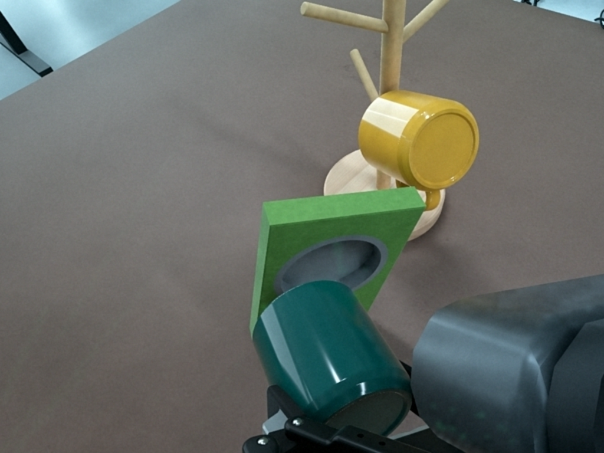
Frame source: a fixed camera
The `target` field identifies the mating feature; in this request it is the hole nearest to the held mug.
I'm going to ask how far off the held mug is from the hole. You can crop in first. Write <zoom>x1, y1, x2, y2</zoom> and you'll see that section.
<zoom>160, 163, 450, 453</zoom>
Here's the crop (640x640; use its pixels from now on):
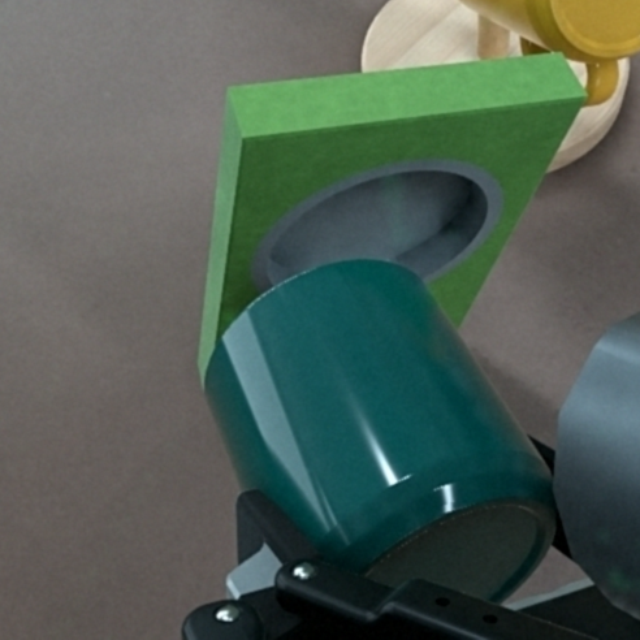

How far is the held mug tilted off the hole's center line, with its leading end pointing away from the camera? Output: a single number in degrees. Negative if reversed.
13

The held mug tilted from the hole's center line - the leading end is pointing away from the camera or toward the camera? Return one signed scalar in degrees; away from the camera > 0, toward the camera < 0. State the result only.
13

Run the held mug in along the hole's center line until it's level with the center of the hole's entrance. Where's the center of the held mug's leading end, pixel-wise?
(289, 246)

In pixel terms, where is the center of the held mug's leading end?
(322, 352)

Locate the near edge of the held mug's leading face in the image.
(286, 277)

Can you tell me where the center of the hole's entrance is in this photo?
(379, 242)

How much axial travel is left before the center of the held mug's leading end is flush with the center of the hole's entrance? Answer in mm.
37.5 mm

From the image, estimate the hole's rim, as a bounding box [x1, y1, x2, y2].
[267, 170, 487, 303]

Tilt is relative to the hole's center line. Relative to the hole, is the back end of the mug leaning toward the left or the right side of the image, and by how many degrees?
Toward the right side, 9 degrees

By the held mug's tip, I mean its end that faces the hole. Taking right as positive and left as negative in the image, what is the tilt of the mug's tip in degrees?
-9°

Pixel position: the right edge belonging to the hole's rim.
(487, 204)

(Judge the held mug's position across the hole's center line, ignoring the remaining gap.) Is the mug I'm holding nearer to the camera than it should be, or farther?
It's nearer than it should be.

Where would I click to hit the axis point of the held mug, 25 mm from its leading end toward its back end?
(357, 419)

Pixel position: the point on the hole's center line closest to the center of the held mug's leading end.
(417, 343)

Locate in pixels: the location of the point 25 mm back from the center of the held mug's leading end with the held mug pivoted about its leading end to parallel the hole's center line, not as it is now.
(347, 434)

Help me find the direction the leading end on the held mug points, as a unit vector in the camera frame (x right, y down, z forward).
[-0.37, -0.55, 0.75]
